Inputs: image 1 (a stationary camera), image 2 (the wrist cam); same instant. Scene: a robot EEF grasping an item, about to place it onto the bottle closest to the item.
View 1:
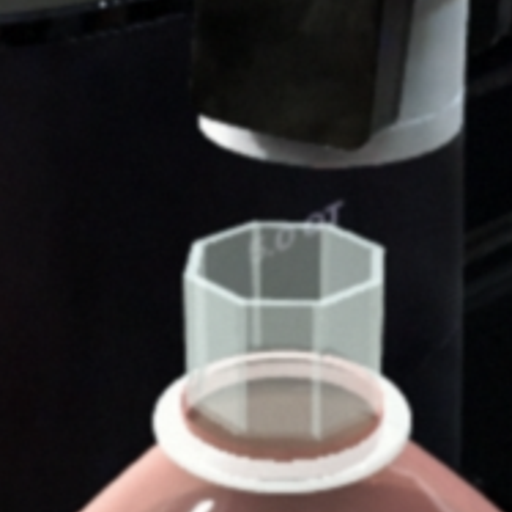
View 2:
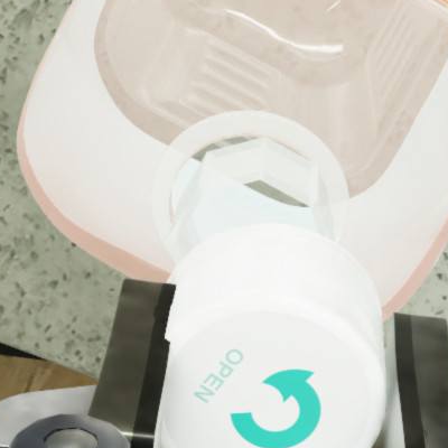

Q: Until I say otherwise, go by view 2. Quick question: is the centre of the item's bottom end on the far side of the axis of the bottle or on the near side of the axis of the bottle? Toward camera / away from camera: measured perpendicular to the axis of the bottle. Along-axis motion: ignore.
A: far side
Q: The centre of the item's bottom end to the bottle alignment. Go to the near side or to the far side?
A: near side
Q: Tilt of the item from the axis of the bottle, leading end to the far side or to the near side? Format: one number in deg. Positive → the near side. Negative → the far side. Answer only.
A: 1
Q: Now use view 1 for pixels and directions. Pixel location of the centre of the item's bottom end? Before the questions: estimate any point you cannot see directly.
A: (329, 119)
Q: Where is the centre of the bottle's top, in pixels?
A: (286, 261)
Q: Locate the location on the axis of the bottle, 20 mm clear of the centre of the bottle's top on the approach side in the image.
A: (286, 103)
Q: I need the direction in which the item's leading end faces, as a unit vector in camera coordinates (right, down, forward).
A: [0.02, 0.90, 0.44]
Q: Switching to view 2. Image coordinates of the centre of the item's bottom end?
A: (271, 323)
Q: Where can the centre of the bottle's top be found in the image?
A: (252, 250)
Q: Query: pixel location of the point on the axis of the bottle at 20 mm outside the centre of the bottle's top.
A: (245, 303)
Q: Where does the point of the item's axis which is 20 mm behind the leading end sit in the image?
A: (265, 391)
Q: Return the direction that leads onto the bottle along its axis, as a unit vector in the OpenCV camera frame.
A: [-0.06, -0.34, 0.94]
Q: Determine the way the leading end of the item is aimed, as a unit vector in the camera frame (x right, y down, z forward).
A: [-0.06, -0.36, 0.93]
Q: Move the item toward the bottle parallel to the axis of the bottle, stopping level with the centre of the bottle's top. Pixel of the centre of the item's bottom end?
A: (274, 275)
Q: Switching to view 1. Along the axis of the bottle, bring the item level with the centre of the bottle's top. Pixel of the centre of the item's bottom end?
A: (327, 255)
